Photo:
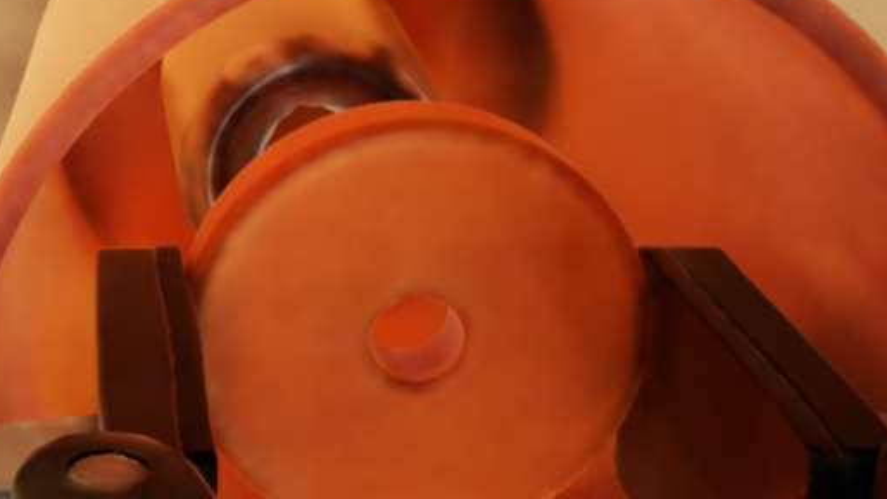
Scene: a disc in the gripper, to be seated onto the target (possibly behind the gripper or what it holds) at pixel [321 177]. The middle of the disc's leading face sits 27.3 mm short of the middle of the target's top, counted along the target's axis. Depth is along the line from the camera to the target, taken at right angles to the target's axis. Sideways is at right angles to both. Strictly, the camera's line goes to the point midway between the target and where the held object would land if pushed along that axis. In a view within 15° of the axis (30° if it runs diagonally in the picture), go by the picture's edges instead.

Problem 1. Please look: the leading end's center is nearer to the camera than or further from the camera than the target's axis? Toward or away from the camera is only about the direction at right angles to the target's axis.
Further
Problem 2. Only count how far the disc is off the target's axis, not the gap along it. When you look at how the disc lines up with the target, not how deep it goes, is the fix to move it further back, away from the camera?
No
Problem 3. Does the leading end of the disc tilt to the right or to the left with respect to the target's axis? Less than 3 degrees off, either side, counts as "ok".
ok
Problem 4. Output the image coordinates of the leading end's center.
(401, 304)
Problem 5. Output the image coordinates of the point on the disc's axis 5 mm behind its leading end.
(413, 329)
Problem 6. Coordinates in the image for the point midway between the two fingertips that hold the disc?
(398, 354)
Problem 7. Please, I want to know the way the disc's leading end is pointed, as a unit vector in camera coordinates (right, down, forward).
[-0.04, -0.25, 0.97]
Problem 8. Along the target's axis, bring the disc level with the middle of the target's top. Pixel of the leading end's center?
(350, 186)
